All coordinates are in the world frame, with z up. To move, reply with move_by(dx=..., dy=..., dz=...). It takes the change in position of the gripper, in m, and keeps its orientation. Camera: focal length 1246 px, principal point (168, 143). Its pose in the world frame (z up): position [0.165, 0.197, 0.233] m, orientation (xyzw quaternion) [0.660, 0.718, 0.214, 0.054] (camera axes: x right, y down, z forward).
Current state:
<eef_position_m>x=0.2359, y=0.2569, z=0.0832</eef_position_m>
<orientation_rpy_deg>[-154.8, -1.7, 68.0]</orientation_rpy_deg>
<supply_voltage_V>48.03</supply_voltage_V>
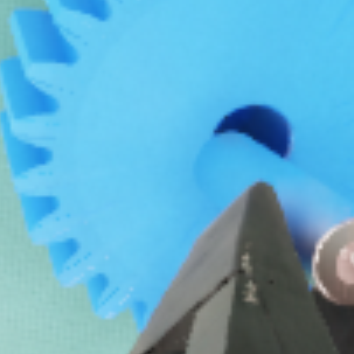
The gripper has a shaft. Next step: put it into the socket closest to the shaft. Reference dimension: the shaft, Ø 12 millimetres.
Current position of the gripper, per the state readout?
x=0.2359, y=0.2569, z=0.0832
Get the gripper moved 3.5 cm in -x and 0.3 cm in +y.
move_by(dx=-0.0350, dy=0.0030, dz=0.0000)
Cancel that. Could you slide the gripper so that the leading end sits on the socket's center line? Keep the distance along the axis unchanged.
move_by(dx=-0.0016, dy=0.0057, dz=0.0000)
